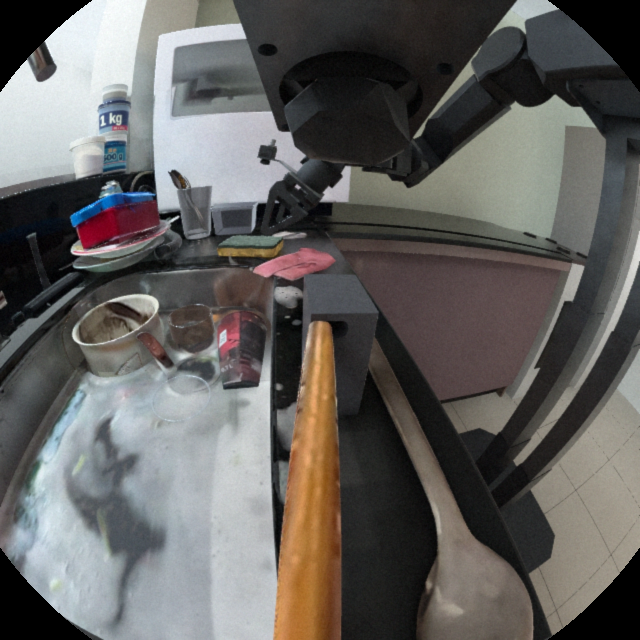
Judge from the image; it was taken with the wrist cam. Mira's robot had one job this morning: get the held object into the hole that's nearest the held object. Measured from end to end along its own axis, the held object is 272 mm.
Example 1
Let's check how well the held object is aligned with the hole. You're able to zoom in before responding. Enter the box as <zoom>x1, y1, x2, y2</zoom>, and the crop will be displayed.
<zoom>270, 300, 370, 400</zoom>
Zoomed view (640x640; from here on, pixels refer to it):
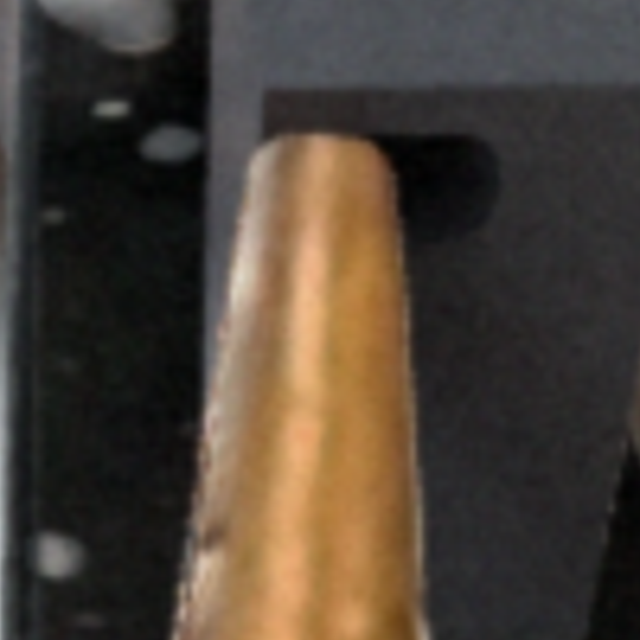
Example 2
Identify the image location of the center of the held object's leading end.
(320, 176)
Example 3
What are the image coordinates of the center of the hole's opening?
(408, 190)
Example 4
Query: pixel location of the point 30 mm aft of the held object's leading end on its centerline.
(309, 464)
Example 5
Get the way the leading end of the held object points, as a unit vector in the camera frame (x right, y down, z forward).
[0.02, -0.58, 0.82]
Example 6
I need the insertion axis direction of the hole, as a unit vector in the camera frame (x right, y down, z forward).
[-0.11, -0.51, 0.86]
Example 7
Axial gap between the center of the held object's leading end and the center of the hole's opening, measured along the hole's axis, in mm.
1.2 mm
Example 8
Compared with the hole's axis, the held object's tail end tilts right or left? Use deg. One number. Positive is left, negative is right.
8.6
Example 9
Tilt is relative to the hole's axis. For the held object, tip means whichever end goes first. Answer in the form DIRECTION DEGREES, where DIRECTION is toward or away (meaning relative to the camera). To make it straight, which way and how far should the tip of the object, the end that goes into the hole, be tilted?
away 2.9
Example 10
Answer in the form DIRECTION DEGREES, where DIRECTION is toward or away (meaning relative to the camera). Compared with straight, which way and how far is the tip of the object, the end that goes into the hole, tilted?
toward 2.9
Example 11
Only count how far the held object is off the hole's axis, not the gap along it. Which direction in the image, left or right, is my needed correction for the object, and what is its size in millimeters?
Right, 6.3 mm
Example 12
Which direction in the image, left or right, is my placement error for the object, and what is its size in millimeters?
Left, 6.3 mm
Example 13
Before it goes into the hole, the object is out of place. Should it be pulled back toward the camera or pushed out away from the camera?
Pushed out
